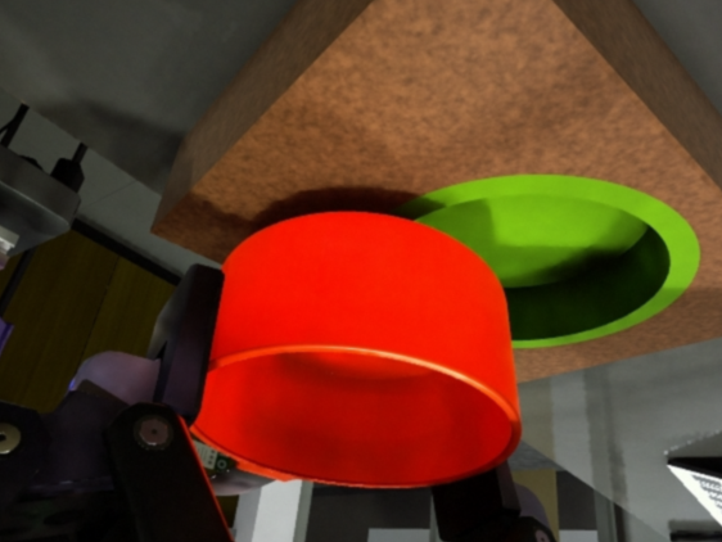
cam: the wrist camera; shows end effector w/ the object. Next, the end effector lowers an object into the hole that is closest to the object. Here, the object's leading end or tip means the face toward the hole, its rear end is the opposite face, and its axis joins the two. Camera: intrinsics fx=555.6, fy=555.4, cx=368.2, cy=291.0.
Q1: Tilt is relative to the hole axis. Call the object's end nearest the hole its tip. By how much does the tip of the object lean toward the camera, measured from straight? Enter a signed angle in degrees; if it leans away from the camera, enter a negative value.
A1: -8°
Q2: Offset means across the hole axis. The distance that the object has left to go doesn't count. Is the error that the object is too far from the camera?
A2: No
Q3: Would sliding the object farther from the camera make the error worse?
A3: No
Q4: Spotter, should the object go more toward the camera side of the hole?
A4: No
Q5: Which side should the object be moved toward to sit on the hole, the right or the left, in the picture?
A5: right
